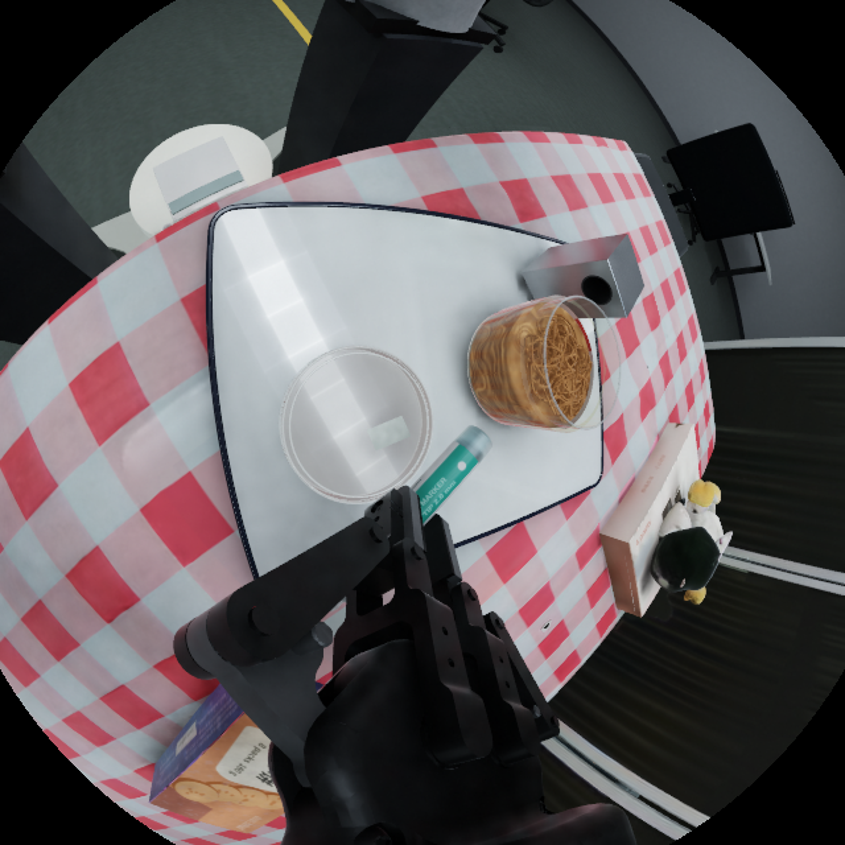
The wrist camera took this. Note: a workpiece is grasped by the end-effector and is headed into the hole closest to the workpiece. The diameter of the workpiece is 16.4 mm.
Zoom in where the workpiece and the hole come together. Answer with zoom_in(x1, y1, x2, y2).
zoom_in(350, 200, 670, 520)
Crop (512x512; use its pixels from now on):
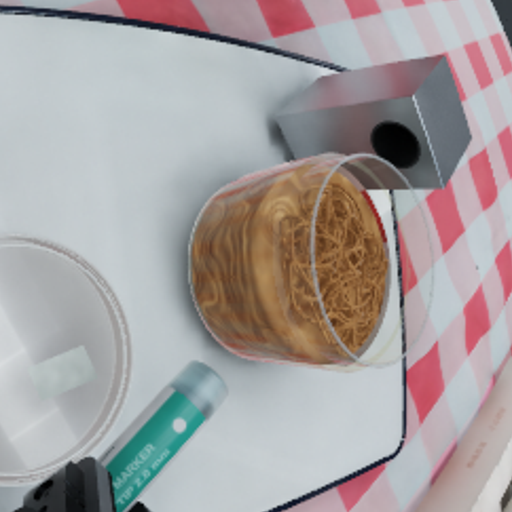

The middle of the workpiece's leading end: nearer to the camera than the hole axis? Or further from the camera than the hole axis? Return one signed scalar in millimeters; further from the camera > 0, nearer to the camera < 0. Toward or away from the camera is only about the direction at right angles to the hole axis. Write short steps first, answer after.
Leading end at (211, 375), hole at (395, 145)
Gap along the axis ≈ 126.7 mm
Pushed straight in, it lands at (387, 155)
Its miss has a component of 13.3 px further from the camera
Scale that way ≈ 1.81 px/mm
Offset = 13.3 / 1.81 = 7.3 mm
So: 7.3

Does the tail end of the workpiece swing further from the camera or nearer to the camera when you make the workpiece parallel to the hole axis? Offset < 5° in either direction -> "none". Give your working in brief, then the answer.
If it were straight, the workpiece would be seen about 69° from end-on
It's seen about 72° from end-on
Its tail end leans 72 - 69 = 3° further from the camera, so its leading end points nearer to the camera
So: none

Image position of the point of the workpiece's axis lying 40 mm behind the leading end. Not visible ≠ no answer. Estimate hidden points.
(119, 477)

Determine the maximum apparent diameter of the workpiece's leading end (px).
51 px

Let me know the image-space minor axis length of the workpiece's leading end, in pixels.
16 px

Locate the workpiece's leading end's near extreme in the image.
(216, 369)

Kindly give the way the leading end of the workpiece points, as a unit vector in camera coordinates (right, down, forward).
[0.67, -0.71, 0.22]

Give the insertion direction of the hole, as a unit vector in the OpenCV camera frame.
[0.66, -0.70, 0.28]

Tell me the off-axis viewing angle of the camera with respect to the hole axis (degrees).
37°

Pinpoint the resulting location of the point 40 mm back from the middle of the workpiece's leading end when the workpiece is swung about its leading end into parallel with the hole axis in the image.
(121, 478)

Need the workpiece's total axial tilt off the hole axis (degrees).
4°
